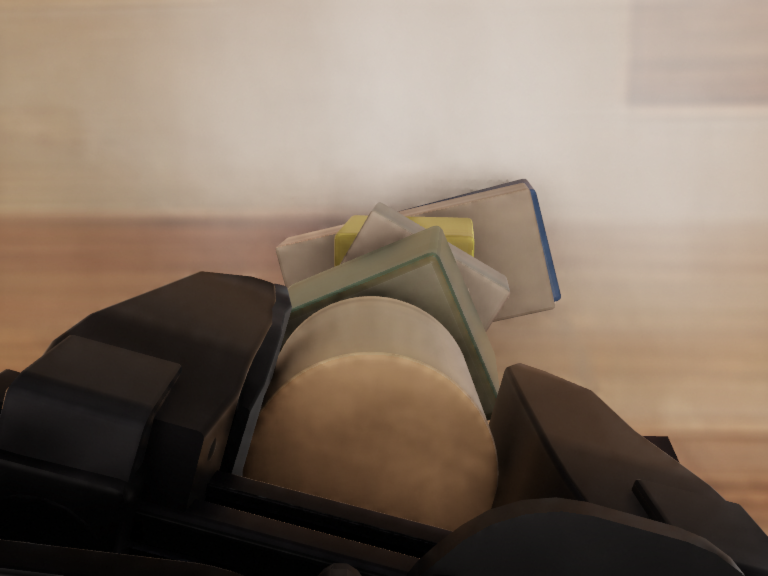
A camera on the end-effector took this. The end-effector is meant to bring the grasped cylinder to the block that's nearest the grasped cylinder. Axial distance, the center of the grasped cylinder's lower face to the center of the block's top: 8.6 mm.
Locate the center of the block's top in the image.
[377, 371]
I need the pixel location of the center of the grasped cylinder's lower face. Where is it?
[371, 392]
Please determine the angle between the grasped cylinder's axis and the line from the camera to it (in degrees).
17.5 degrees
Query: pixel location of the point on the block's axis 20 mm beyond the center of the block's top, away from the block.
[364, 417]
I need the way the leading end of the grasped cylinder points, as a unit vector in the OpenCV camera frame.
[-0.01, -0.19, 0.98]
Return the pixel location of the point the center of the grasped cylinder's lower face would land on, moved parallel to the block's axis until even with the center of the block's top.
[376, 374]
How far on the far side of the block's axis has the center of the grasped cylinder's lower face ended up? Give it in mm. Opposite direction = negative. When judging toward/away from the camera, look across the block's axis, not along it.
+0.4
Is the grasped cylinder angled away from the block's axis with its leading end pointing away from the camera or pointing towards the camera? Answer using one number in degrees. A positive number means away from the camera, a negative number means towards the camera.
+2.2
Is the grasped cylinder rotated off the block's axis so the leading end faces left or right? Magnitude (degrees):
Left, 4.9 degrees
